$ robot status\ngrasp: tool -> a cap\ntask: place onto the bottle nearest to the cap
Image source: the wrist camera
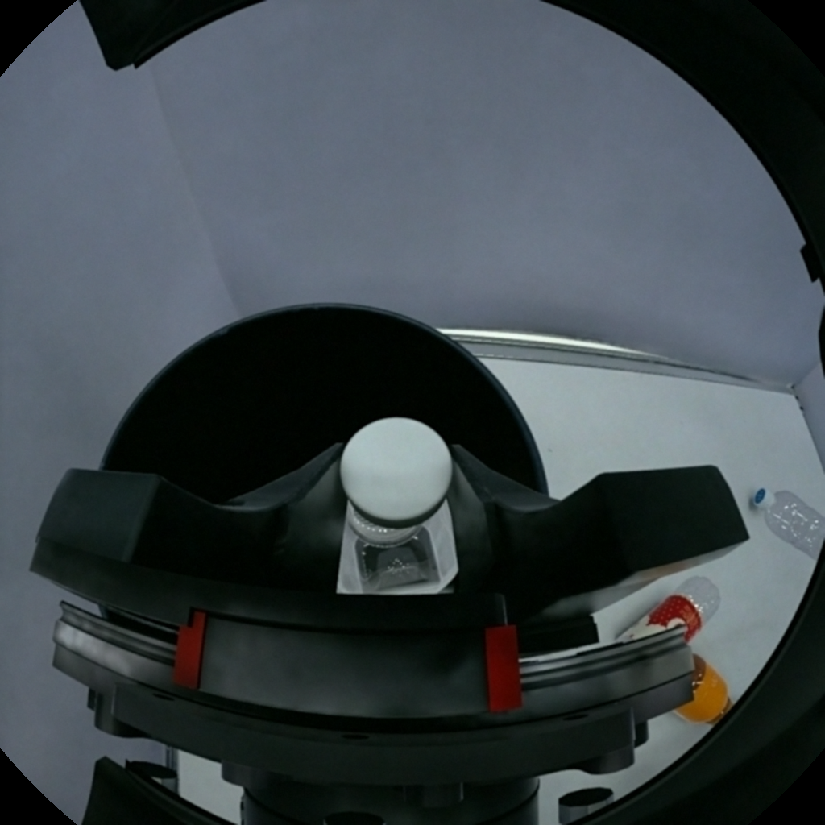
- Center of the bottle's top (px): (382, 494)
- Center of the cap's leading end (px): (396, 478)
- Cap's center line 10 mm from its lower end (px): (396, 467)
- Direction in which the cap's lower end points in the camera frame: [-0.01, 0.53, 0.85]
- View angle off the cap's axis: 22°
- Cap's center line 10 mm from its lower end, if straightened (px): (396, 467)
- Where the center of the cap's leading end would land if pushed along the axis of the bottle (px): (398, 500)
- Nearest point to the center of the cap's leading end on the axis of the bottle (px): (378, 470)
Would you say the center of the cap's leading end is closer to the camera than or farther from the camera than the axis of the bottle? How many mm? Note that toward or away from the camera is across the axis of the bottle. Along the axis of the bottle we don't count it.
4.0 mm closer
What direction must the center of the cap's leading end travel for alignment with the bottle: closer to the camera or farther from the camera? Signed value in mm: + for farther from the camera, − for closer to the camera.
4.0
